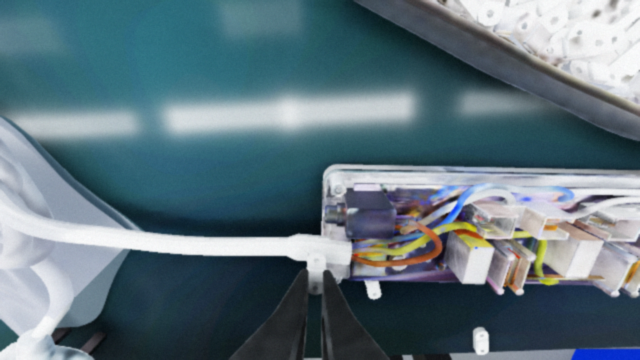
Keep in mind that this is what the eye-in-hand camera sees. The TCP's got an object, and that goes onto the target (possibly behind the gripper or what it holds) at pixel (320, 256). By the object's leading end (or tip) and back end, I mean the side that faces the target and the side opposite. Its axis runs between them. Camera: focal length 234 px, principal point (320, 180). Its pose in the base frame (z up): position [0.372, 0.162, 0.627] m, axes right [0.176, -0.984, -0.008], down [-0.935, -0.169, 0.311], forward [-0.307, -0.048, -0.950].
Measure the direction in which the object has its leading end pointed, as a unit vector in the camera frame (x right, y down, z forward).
[0.01, -0.29, 0.96]

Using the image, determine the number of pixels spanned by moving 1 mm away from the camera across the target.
1.9

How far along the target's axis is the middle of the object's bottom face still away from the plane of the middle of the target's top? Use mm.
4.5 mm

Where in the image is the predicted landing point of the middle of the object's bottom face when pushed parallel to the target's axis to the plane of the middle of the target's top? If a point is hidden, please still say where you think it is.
(316, 263)

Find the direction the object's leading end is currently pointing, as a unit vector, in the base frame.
[-0.02, -0.01, -1.00]

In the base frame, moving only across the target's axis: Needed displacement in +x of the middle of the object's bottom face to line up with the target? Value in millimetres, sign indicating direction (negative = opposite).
3.7

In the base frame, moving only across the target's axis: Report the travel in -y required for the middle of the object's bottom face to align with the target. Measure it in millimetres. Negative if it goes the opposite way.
1.3

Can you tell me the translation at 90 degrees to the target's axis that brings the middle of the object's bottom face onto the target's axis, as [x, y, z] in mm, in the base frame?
[3.7, -1.3, 0.0]

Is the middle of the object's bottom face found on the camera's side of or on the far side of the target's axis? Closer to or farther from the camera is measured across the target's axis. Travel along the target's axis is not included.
Far side
